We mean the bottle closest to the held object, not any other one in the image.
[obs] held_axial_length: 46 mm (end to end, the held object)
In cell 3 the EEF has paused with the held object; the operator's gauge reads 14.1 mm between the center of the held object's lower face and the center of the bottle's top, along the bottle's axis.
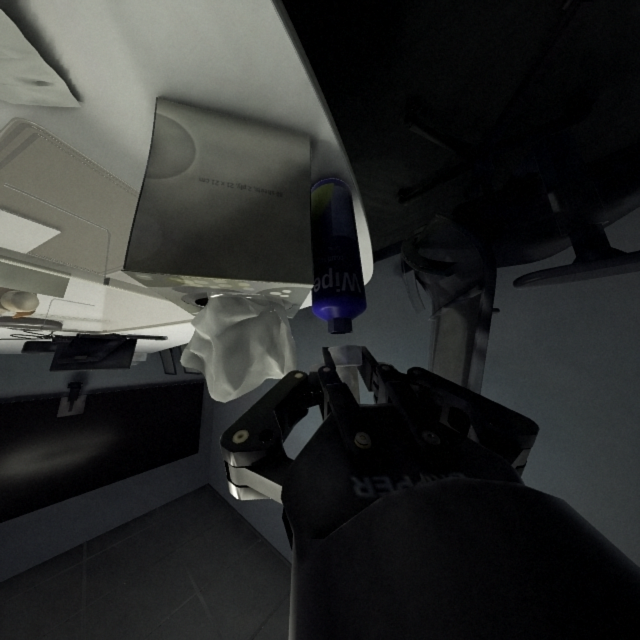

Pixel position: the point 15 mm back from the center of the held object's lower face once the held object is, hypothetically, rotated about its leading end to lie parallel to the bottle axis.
(345, 365)
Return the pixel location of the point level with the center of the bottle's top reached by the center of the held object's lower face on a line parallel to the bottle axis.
(343, 331)
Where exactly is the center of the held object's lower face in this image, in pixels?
(344, 347)
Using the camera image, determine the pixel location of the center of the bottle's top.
(340, 332)
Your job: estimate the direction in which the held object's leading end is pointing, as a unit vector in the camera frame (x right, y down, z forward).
[-0.04, -0.96, 0.29]
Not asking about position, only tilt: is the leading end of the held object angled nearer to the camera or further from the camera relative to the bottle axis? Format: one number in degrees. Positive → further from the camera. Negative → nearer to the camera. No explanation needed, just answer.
5
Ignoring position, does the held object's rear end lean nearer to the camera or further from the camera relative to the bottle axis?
nearer
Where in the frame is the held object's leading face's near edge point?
(344, 345)
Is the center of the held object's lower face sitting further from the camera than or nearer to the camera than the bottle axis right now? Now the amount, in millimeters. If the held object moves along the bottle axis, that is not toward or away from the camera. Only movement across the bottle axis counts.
Can't tell exactly from this view: probably between 29.0 mm nearer and 1.0 mm nearer. A closer look or another angle would help.
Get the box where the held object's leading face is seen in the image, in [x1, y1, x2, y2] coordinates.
[328, 345, 361, 350]
